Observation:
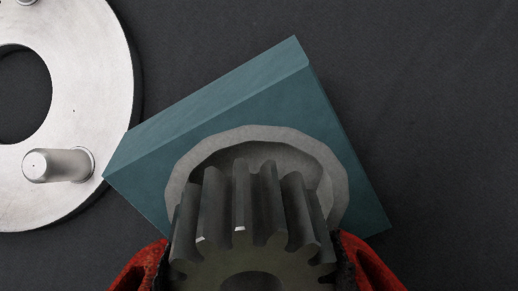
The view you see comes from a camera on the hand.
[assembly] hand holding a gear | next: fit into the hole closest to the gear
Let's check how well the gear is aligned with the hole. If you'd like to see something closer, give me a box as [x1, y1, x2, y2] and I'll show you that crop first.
[130, 11, 410, 291]
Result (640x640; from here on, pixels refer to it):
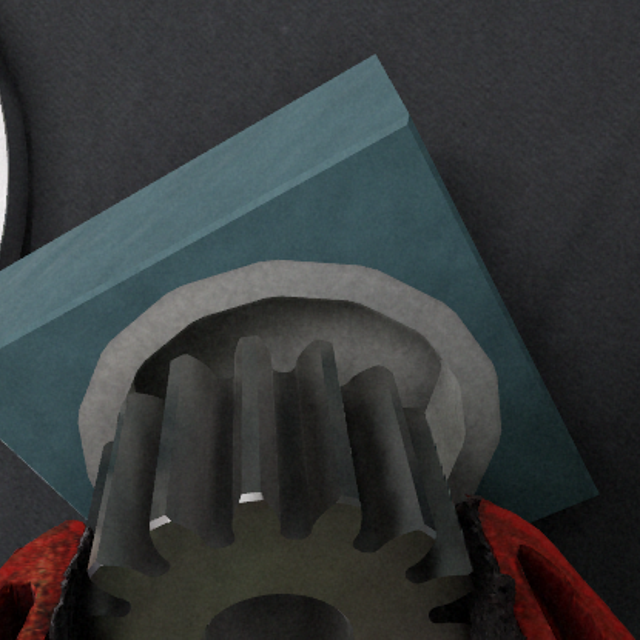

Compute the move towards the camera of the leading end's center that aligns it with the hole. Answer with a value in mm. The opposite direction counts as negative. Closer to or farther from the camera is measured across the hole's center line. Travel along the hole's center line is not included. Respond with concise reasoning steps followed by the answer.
Leading end at [270, 468], hole at [293, 443]
Gap along the axis ≈ 4.0 mm
Pushed straight in, it lands at [269, 446]
Its miss has a component of 1.8 px further from the camera
Scale that way ≈ 5.57 px/mm
Offset = 1.8 / 5.57 = 0.3 mm
Answer: 0.3

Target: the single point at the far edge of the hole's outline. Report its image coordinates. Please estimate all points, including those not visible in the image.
[299, 559]

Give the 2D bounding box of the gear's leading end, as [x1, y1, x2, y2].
[105, 334, 432, 575]

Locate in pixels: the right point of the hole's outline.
[465, 431]

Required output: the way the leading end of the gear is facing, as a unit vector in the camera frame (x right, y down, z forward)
[-0.06, -0.54, 0.84]

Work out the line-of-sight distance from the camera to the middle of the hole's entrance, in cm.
10.5 cm

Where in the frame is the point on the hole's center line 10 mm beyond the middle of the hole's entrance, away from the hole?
[297, 498]

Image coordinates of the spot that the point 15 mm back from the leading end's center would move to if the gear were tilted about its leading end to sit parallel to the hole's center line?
[274, 562]
